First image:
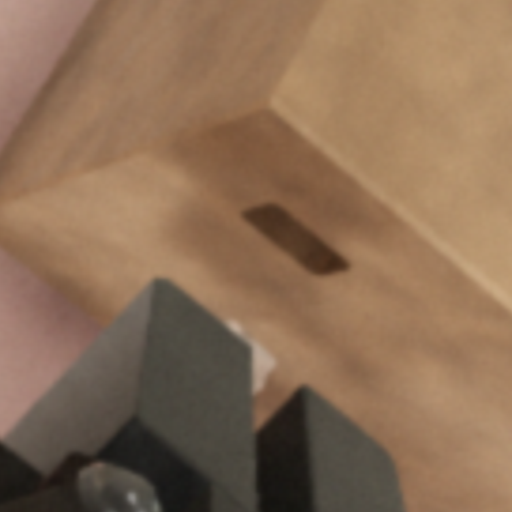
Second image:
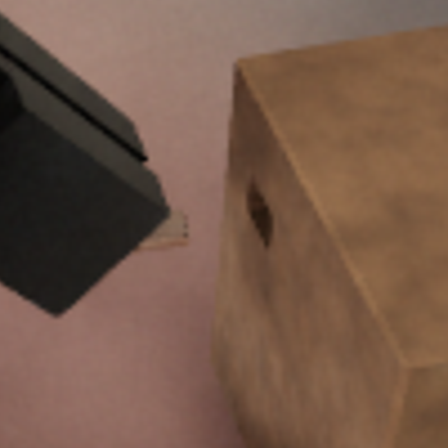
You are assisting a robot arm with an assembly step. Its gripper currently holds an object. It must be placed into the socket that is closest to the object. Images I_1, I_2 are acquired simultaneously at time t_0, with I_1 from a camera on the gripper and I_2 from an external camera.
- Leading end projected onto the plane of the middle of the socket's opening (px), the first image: [301, 243]
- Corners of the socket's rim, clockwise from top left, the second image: [250, 173], [273, 218], [269, 253], [246, 208]
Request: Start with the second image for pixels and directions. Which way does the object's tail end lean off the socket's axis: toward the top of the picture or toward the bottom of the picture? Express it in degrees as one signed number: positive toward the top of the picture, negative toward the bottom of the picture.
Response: 2
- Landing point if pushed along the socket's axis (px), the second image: [260, 214]
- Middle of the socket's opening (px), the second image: [259, 213]
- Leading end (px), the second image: [186, 226]
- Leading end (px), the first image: [250, 340]
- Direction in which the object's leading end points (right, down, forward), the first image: [0.50, -0.70, 0.50]
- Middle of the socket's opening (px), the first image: [295, 240]
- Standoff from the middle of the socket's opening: 7.5 mm
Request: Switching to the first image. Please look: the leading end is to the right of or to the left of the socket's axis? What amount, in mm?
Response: Right, 0.4 mm
